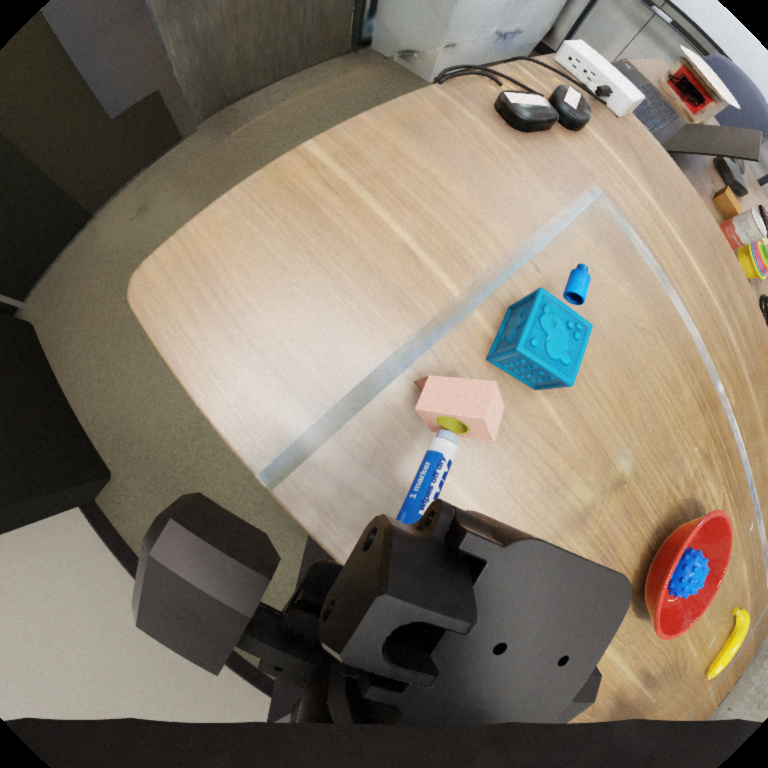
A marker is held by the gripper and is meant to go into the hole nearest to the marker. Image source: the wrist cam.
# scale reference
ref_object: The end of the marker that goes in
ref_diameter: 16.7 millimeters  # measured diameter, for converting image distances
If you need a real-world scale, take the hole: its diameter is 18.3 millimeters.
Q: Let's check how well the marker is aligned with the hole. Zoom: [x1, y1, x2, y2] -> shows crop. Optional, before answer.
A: [370, 370, 510, 510]
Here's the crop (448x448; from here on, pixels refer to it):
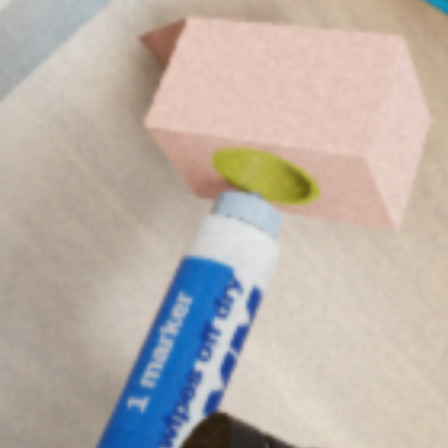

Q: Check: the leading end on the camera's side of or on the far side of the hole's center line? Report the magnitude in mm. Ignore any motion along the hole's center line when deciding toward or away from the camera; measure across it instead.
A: 2.0 mm to the far side

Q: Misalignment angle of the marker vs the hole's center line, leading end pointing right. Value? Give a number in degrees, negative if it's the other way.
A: +2

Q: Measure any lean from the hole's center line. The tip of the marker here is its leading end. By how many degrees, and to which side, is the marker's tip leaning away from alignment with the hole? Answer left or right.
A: 2 degrees, right

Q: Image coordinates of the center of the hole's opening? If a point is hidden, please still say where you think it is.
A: (265, 177)

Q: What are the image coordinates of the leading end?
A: (256, 192)

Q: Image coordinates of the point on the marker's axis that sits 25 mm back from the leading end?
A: (207, 310)

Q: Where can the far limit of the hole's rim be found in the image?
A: (259, 194)

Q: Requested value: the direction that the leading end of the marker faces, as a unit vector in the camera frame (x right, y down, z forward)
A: [0.42, -0.80, 0.43]

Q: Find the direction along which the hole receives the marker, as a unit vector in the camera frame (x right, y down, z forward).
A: [0.39, -0.82, 0.43]

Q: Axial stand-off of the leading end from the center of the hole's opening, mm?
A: 2.8 mm

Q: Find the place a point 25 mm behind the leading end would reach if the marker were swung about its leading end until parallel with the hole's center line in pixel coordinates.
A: (211, 312)

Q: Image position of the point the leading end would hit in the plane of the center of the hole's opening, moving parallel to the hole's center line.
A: (261, 180)

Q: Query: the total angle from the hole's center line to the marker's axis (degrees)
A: 2
